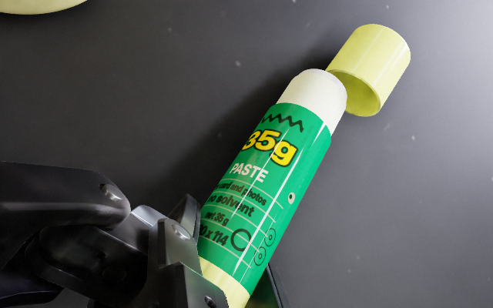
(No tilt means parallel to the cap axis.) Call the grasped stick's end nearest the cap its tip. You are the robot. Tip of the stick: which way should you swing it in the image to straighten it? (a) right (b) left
a
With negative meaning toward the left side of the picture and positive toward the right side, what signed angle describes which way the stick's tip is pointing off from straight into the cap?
-4°
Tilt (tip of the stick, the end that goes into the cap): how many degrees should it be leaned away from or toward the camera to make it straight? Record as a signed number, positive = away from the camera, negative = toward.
-12°
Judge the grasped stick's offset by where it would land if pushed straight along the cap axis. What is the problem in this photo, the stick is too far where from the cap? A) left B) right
A
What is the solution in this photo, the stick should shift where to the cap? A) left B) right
B
